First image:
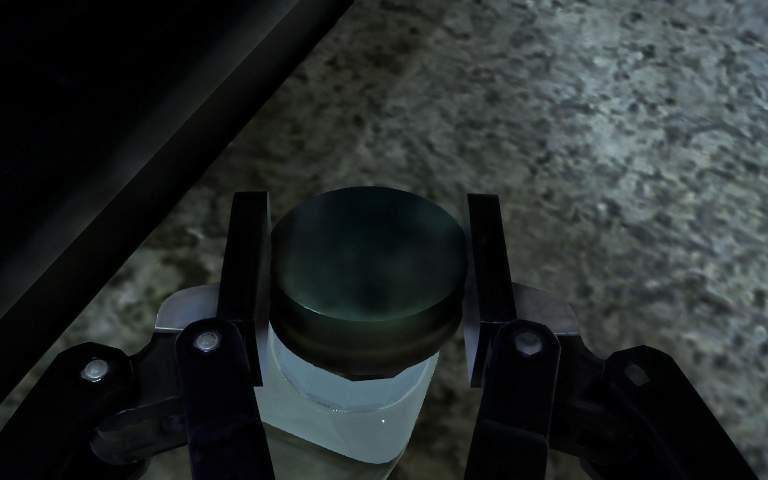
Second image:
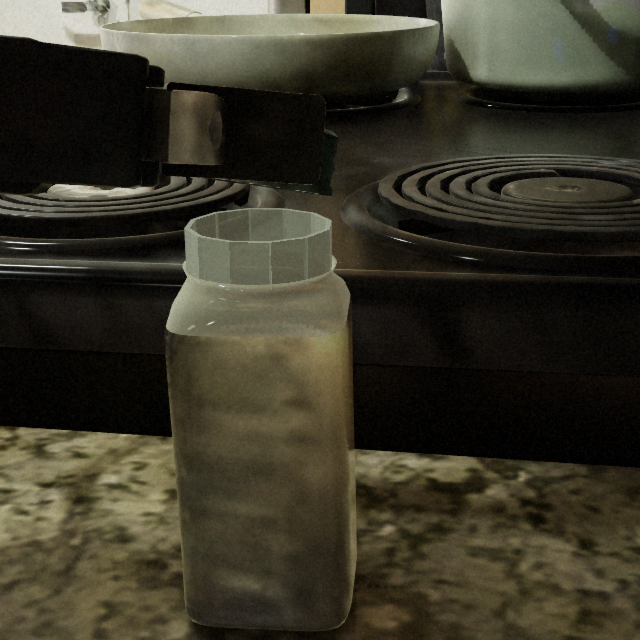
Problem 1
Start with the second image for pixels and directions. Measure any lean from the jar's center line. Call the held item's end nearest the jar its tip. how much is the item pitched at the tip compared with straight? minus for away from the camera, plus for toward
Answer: +12°
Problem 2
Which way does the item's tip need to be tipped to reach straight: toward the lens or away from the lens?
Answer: Away from the lens, by 12°.
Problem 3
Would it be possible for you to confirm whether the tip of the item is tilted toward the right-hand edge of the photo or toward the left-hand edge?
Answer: It is tilted toward the left-hand edge.
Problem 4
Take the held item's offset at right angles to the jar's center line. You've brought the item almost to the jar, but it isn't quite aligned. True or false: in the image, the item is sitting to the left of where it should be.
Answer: True
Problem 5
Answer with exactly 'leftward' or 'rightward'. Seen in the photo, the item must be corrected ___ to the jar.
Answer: rightward
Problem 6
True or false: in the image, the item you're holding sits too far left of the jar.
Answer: True
